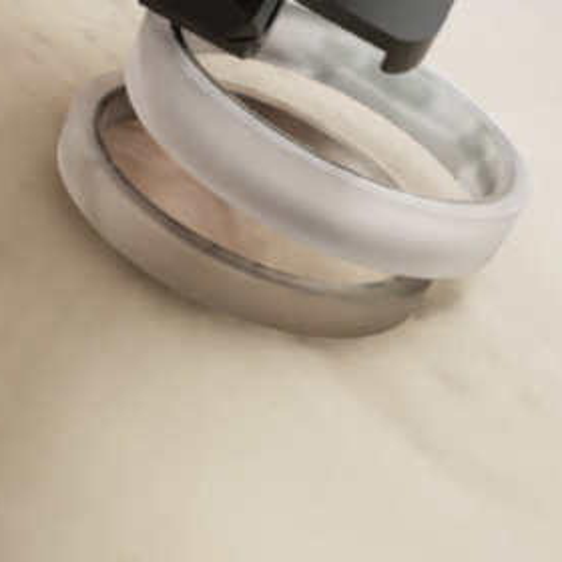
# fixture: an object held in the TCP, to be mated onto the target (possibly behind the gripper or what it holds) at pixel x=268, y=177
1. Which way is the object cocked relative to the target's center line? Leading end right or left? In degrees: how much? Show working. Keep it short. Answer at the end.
Leading end at (324, 152)
10 mm back along its center line: (341, 115)
If it were straight, that would be at (341, 115)
The difference has a component of 0.3 px right
At about 4.5 px/mm, that's 0.3 / 4.5 = 0.1 mm
Its top leans asin(0.1 / 10) = 1° that way, so its leading end points left
=> left, 1°
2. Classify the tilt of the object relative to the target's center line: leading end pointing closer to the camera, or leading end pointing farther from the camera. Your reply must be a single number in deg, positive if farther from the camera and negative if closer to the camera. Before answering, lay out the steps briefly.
If it were straight, the object would be seen about 66° from end-on
It's seen about 67° from end-on
Its top leans 67 - 66 = 1° farther from the camera, so its leading end points closer to the camera
=> -1
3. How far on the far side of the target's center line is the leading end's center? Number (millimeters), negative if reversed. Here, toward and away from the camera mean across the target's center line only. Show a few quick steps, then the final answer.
Leading end at (324, 152), target at (268, 177)
Gap along the axis ≈ 5.8 mm
Pushed straight on, it lands at (314, 172)
Its miss has a component of 24.3 px farther from the camera
Scale that way ≈ 1.89 px/mm
Offset = 24.3 / 1.89 = 12.9 mm
=> 12.9
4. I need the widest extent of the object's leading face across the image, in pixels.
412 px
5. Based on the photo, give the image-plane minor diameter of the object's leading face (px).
161 px
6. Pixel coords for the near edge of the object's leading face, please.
(288, 238)
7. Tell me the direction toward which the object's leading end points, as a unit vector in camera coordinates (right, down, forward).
[-0.47, 0.71, 0.53]
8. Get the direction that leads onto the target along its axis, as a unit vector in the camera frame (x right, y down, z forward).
[-0.46, 0.70, 0.54]
